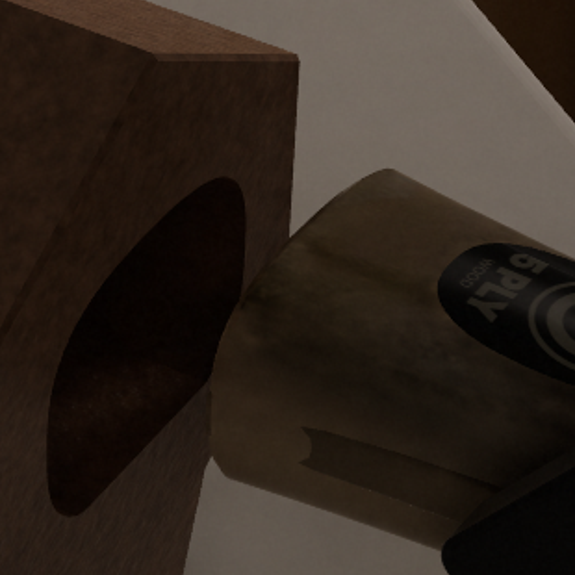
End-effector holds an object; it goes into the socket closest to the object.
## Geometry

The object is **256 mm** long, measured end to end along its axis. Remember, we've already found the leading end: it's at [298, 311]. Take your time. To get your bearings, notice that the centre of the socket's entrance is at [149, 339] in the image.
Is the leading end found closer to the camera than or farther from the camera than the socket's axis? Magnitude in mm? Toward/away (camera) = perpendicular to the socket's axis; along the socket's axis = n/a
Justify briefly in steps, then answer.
Leading end at [298, 311], socket at [149, 339]
Gap along the axis ≈ 8.5 mm
Pushed straight in, it lands at [220, 281]
Its miss has a component of 45.2 px farther from the camera
Scale that way ≈ 4.1 px/mm
Offset = 45.2 / 4.1 = 11.0 mm
Final answer: farther, 11.0 mm

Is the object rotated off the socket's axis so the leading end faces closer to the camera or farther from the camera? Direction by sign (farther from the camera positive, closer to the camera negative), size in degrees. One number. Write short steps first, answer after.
If it were straight, the object would be seen about 69° from end-on
It's seen about 66° from end-on
Its rear end leans 69 - 66 = 3° closer to the camera, so its leading end points farther from the camera
Final answer: 3

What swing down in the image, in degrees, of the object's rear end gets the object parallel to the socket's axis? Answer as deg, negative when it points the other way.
-2
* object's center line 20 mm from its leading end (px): [481, 390]
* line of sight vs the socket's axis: 67°
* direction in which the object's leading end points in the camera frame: [-0.81, -0.37, 0.44]
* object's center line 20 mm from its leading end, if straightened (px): [488, 384]
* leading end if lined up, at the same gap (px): [229, 370]
